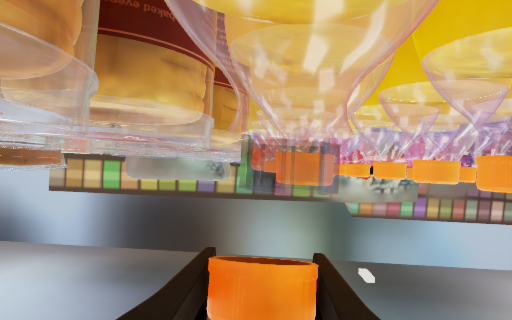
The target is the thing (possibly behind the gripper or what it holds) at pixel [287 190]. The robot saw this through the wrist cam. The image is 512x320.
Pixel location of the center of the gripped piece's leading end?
[263, 260]
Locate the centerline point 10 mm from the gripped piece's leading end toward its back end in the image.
[261, 297]
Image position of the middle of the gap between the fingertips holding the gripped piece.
[263, 264]
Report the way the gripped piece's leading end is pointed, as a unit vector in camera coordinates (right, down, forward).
[0.06, -0.98, 0.21]
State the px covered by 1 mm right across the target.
3.8
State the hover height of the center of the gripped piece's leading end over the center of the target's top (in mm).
21.0
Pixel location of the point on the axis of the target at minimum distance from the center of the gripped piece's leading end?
[283, 270]
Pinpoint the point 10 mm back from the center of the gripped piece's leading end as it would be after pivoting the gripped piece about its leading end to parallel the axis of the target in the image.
[261, 295]
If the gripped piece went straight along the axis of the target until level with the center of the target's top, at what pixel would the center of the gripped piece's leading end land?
[267, 187]
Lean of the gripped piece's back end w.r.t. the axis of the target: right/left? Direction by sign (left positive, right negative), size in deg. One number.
0
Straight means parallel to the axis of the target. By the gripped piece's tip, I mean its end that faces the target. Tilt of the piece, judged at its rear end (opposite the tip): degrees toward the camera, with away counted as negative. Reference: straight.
11°
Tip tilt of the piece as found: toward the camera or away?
As found, the tip is tilted 11° away from the camera.
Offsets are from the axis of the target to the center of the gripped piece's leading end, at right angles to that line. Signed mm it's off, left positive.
5.7 mm
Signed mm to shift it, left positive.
-5.7 mm
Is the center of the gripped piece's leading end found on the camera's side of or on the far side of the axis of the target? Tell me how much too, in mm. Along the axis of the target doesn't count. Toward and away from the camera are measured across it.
Can't tell exactly from this view: probably between 3.0 mm to the far side and 20.0 mm to the far side. A closer look or another angle would help.
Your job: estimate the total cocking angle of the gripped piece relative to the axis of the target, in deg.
11
